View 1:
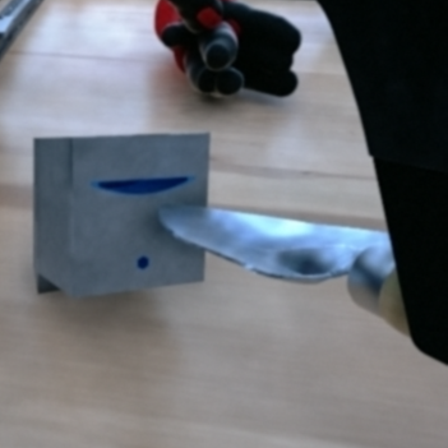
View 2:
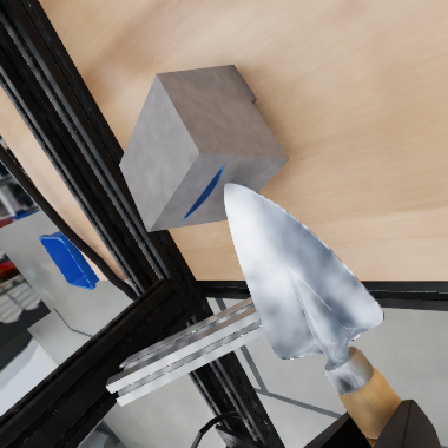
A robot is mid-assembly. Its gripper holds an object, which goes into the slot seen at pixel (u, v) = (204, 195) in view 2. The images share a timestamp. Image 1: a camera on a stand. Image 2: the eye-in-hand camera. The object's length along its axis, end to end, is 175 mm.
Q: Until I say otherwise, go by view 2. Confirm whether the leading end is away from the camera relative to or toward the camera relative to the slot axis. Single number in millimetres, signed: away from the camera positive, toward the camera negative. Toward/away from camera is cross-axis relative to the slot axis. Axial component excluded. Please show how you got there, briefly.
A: View 2: leading end at [225, 184], slot at [204, 195]
View 1: leading end at [165, 204], slot at [144, 186]
Let g be the gap along the axis, d the offset away from view 2's camera, and s the offset to the right in view 2
s ≈ 10.0 mm
In view 2 it looks -0.4 mm out along the axis: 0.89 g + 0.45 d - 0.02 s = -0.4
In view 1 it looks 4.7 mm across the axis (down is positive): 0.84 d + 0.54 s = 4.7
Solving: g = 0.2 mm, d = -0.8 mm
Answer: -0.8

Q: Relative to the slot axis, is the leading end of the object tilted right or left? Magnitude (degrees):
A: Left, 6°

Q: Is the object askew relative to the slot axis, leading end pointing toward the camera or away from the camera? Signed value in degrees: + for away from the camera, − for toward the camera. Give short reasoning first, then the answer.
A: If it were straight, the object would be seen about 63° from end-on
It's seen about 68° from end-on
Its back end leans 68 - 63 = 5° away from the camera, so its leading end points toward the camera
Answer: -5
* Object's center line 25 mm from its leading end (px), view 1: [211, 224]
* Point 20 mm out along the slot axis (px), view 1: [177, 191]
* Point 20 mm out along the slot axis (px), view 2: [225, 236]
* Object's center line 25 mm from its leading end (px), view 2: [259, 232]
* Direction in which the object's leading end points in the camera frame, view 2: [-0.56, -0.80, 0.23]
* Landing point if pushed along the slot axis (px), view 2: [225, 183]
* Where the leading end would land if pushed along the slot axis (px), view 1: [165, 204]
